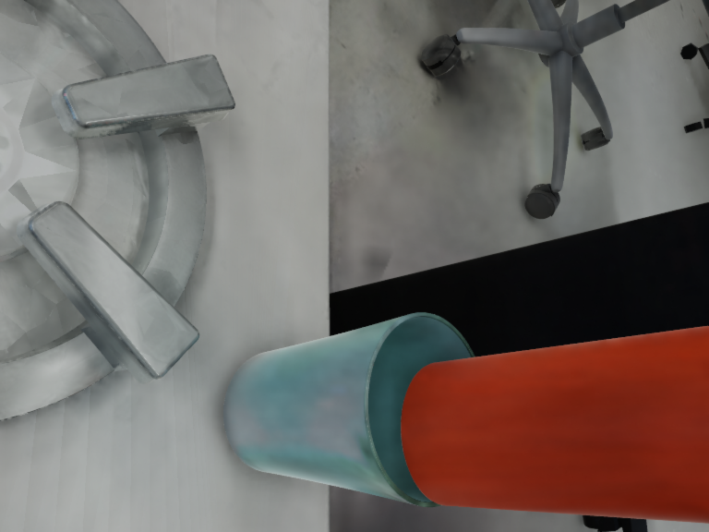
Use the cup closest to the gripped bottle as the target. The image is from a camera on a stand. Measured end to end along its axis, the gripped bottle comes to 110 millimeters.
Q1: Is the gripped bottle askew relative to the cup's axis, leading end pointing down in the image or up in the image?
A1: down

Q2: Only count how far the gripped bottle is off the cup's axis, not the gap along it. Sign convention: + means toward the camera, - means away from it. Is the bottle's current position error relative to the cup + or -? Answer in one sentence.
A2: The error is -.

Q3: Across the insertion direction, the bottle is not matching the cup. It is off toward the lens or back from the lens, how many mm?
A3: Back from the lens, 1.8 mm.

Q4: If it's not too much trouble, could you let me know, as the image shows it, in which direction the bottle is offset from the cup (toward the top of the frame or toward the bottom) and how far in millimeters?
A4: Toward the bottom of the frame, 6.3 mm

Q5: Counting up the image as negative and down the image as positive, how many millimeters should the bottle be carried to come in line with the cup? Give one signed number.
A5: -6.3 mm

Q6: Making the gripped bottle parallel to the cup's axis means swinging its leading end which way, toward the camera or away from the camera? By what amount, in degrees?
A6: away, 4 degrees

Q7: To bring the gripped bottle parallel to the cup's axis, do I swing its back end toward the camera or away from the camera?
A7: toward
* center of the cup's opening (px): x=432, y=406
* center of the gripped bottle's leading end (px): x=441, y=431
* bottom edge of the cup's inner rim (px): x=436, y=502
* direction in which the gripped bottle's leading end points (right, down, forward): [-0.73, 0.21, 0.65]
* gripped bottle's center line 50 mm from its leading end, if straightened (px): x=649, y=432
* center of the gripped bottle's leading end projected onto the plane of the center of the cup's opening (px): x=438, y=431
